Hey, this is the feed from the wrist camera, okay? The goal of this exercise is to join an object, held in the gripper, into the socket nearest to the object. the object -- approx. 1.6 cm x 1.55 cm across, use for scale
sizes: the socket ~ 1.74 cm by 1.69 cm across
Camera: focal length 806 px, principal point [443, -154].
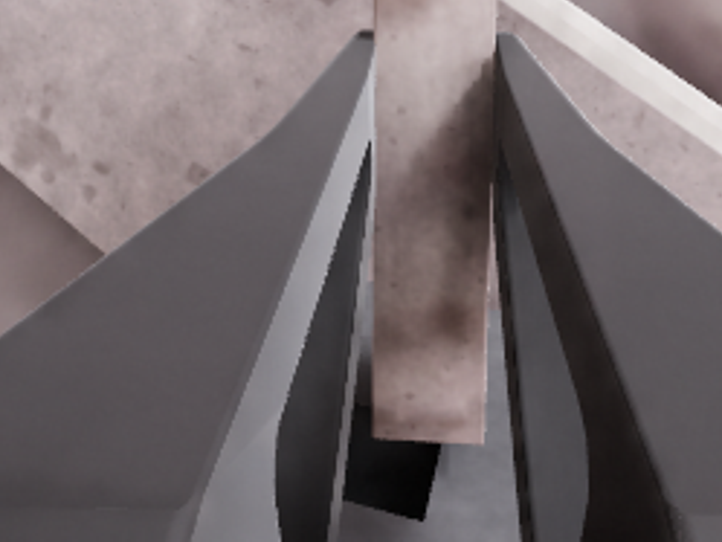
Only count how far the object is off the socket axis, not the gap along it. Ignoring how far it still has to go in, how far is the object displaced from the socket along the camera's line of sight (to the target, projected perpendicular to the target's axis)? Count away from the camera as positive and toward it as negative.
+2.7 mm
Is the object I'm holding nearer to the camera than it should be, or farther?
It's farther than it should be.
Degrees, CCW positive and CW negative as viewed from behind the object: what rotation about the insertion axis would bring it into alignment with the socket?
-9°
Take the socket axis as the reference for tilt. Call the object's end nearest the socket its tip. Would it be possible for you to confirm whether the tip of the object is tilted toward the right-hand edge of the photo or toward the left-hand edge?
It is tilted toward the right-hand edge.
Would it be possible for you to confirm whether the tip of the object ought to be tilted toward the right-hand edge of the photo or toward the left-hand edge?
It ought to be tilted toward the left-hand edge.
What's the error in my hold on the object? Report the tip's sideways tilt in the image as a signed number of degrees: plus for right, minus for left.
5°
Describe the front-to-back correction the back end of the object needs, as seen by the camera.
Leaning away from the camera
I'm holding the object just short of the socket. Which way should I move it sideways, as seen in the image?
Left.
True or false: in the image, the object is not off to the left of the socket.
True
